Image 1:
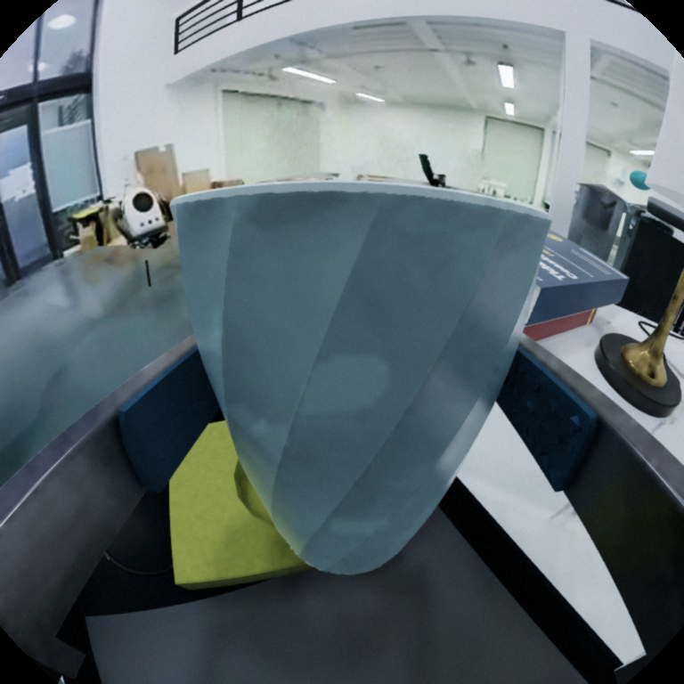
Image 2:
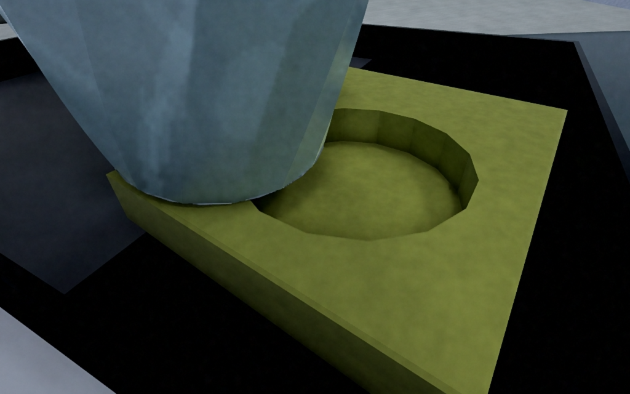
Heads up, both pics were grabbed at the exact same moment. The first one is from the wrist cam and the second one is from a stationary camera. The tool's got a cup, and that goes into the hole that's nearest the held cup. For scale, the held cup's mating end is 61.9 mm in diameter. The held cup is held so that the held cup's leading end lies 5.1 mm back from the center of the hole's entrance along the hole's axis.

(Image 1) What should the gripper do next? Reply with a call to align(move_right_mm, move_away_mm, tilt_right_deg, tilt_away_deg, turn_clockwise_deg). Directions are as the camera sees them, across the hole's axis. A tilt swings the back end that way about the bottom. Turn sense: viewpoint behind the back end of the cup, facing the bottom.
align(-22.0, 30.1, -2, -9, 0)
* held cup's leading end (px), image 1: [345, 516]
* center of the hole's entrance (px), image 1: [294, 471]
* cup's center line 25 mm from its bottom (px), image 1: [347, 485]
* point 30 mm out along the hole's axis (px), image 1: [287, 437]
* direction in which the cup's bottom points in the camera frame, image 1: [-0.02, 0.89, 0.45]
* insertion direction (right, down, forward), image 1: [-0.01, 0.80, 0.59]
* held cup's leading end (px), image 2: [223, 128]
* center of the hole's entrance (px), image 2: [352, 155]
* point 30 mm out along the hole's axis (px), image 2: [360, 37]
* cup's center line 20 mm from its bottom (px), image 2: [212, 58]
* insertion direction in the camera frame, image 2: [0.01, 0.78, 0.62]
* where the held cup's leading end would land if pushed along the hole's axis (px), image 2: [226, 144]
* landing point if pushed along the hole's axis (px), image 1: [345, 520]
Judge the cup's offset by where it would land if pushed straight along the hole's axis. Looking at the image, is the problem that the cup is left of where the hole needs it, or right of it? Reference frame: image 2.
It's left of it.
